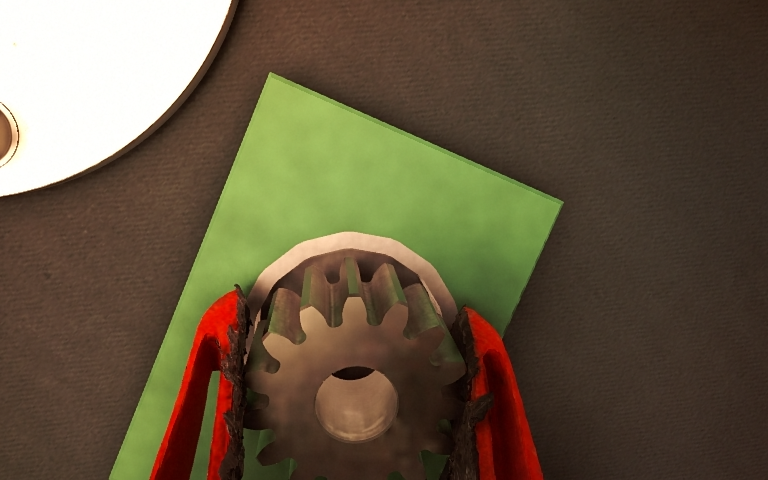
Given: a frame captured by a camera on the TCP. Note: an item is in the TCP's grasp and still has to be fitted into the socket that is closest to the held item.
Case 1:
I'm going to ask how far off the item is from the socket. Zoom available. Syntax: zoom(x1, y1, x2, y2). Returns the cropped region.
zoom(60, 70, 470, 480)
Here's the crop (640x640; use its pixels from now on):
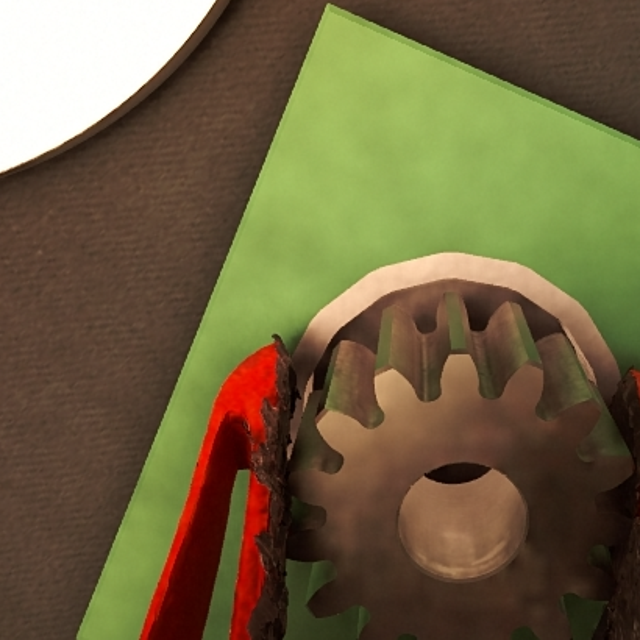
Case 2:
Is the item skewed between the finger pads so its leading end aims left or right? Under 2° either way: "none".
none
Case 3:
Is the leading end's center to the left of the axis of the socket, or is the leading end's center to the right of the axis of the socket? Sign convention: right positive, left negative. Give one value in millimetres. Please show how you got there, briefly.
Leading end at (454, 434), socket at (453, 427)
Gap along the axis ≈ 2.7 mm
Pushed straight in, it lands at (453, 428)
Its miss has a component of 0.5 px left
Scale that way ≈ 6.89 px/mm
Offset = 0.5 / 6.89 = 0.1 mm
=> -0.1
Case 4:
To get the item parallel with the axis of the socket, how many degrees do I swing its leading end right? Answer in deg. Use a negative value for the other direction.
-2
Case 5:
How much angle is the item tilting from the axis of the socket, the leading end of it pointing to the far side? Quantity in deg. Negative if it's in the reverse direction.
-5
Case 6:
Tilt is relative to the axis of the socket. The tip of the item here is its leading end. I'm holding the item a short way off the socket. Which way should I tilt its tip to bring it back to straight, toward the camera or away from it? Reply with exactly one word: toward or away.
away
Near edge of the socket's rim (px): (427, 280)
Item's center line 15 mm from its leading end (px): (458, 482)
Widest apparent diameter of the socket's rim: 300 px
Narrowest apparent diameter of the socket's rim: 286 px
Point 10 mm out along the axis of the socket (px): (457, 450)
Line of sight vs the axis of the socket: 18°
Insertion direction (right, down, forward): [-0.11, -0.14, 0.98]
